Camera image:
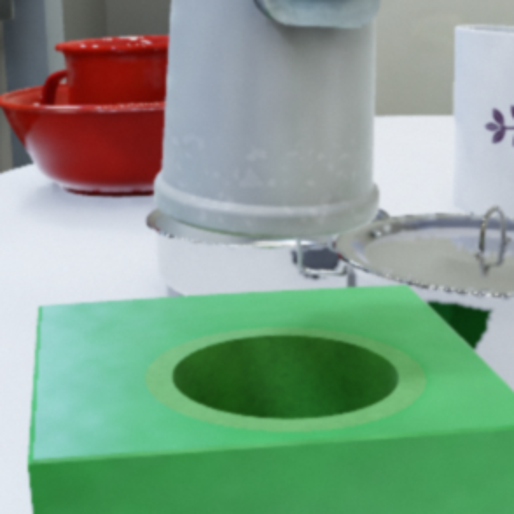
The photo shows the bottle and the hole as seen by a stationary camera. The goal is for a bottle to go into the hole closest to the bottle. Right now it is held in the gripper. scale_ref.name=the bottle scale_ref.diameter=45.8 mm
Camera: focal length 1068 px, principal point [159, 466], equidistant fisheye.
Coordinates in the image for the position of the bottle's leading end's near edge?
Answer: [265, 240]

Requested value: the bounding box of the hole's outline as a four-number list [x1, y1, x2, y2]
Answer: [172, 335, 398, 418]

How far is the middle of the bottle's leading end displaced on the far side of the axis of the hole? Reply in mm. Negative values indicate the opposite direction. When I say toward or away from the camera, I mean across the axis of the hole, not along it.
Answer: 9.2

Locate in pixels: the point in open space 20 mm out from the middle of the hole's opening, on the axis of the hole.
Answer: [285, 280]

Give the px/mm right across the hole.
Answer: 4.8

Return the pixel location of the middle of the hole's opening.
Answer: [285, 373]

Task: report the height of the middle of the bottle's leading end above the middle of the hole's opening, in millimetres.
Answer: 33.3

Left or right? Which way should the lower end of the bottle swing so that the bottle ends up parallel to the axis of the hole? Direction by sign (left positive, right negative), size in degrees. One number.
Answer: -3

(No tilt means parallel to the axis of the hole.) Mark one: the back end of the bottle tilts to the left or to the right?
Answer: right

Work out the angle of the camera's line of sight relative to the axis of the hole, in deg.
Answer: 69

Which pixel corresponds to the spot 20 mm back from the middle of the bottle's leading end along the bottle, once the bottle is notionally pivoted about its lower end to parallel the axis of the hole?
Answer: [264, 108]

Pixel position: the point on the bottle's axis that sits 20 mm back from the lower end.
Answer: [269, 110]

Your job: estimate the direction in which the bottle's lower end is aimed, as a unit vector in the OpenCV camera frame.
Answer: [0.00, 0.86, 0.51]

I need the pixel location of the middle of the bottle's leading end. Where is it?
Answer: [266, 205]

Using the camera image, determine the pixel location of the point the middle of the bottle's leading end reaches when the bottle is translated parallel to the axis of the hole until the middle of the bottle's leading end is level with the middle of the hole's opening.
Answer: [267, 357]

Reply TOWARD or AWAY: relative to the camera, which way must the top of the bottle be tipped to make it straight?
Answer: AWAY
